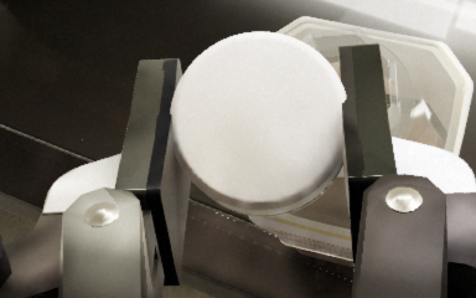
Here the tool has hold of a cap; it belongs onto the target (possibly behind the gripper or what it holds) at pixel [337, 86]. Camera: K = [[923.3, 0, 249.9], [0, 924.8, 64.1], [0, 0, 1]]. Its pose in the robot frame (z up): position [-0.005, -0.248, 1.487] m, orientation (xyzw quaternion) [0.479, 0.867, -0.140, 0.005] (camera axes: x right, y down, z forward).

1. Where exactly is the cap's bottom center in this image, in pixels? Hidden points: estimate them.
(265, 132)
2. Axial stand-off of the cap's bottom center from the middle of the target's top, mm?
Hard to tell when looking along the axis: about 11 to 31 mm. A side view would settle it.
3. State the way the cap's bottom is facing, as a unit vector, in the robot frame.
[-0.03, -0.10, -0.99]
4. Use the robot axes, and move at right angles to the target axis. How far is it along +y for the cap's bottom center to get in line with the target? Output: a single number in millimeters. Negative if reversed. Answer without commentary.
+4.0
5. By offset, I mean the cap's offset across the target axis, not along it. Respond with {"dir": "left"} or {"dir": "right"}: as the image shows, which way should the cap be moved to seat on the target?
{"dir": "right"}
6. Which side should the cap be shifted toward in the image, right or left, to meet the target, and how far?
Right, 12.8 mm
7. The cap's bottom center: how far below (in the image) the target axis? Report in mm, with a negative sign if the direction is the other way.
+12.3
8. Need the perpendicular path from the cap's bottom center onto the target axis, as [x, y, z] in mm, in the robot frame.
[-17.3, 4.0, 0.0]
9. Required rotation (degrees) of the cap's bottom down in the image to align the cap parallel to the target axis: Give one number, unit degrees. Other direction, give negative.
+5
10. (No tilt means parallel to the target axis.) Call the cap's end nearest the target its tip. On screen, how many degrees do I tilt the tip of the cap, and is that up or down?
5°, down
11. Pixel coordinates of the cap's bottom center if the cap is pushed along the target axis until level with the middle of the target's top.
(276, 146)
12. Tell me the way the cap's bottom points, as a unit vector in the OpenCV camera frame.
[0.08, 0.16, 0.98]
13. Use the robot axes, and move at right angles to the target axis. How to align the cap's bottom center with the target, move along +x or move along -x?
-x
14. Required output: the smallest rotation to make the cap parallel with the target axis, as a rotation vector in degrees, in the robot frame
[6, -2, 0]
